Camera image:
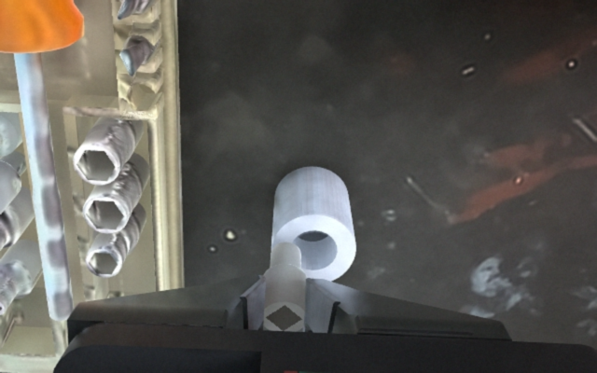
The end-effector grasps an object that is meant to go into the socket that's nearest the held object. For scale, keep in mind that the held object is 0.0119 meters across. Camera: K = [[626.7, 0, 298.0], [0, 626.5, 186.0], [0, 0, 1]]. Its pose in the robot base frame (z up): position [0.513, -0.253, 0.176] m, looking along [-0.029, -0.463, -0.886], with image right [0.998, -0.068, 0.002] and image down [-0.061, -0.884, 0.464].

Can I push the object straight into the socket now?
Not yet. Tilt the object's back end 6° toward the viewer, pivoting on its leading end. Shift the object 8 mm to the right. Then slide it straight in.

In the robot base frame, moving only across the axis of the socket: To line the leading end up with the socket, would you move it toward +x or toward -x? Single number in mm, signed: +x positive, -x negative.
8

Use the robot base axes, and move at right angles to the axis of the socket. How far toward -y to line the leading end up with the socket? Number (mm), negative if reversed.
0

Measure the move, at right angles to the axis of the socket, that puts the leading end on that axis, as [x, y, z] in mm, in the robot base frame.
[7.7, -0.1, 0.0]

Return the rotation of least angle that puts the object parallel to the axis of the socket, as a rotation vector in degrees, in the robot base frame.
[-6, 1, 0]

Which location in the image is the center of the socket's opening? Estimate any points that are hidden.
(313, 250)

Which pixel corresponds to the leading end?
(286, 252)

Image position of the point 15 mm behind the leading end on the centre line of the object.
(284, 290)

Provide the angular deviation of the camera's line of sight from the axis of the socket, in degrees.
34

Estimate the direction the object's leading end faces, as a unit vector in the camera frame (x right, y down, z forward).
[0.00, -0.56, 0.83]

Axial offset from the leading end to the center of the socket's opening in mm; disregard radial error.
0 mm

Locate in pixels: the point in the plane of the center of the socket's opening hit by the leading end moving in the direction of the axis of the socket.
(286, 251)

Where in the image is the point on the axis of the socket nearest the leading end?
(313, 251)
